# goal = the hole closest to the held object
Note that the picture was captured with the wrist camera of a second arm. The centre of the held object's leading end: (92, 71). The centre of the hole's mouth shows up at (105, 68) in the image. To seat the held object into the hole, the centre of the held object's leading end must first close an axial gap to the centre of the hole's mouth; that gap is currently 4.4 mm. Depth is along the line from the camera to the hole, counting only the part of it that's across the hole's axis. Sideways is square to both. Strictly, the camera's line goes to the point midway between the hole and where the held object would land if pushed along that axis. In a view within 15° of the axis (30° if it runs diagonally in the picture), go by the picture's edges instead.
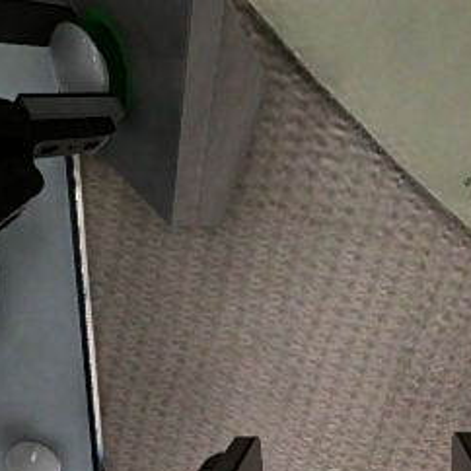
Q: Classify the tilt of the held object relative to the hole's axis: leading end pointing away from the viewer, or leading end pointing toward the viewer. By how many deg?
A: 9.4 degrees away
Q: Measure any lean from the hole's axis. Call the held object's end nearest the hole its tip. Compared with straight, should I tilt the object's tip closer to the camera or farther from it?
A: Closer to the camera.
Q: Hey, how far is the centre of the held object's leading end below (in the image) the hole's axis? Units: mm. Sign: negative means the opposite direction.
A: 1.1
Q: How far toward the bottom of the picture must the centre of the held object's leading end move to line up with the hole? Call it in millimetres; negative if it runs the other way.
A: -1.1
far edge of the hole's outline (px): (87, 67)
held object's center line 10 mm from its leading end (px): (67, 69)
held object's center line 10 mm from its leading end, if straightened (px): (65, 69)
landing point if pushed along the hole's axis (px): (103, 71)
